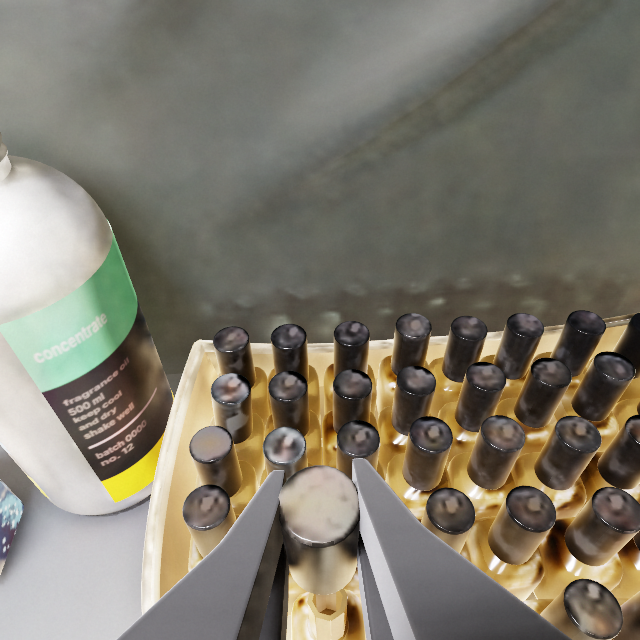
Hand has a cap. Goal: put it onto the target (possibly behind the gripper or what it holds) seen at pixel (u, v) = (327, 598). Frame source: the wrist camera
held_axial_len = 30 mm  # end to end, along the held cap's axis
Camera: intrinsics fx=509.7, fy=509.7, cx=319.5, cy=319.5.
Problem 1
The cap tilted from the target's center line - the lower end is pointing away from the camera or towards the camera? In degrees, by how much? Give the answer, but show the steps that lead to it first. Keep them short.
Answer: If it were straight, the cap would be seen about 20° from end-on
It's seen about 19° from end-on
Its top leans 20 - 19 = 1° towards the camera, so its lower end points away from the camera
Final answer: Away, 1°

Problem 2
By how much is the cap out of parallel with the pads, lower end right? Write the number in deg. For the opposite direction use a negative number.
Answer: 0

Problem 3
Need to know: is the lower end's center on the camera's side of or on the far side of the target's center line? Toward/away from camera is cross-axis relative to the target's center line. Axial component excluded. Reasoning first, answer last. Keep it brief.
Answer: Lower end at (322, 558), target at (327, 598)
Gap along the axis ≈ 43.7 mm
Pushed straight on, it lands at (324, 615)
Its miss has a component of 16.9 px towards the camera
Scale that way ≈ 3.81 px/mm
Offset = 16.9 / 3.81 = 4.4 mm
Final answer: Camera's side

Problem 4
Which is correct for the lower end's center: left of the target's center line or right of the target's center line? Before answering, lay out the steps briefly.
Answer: Lower end at (322, 558), target at (327, 598)
Gap along the axis ≈ 43.7 mm
Pushed straight on, it lands at (324, 615)
Its miss has a component of 3.1 px left
Scale that way ≈ 3.45 px/mm
Offset = 3.1 / 3.45 = 0.9 mm
Final answer: Left

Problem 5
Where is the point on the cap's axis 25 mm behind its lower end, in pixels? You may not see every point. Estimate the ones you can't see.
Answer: (319, 512)

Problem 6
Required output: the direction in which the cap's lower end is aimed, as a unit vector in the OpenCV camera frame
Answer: [0.03, 0.69, 0.72]

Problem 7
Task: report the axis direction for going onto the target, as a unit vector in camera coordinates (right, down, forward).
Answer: [0.02, 0.71, 0.71]

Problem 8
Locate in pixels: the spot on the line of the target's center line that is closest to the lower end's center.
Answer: (325, 538)
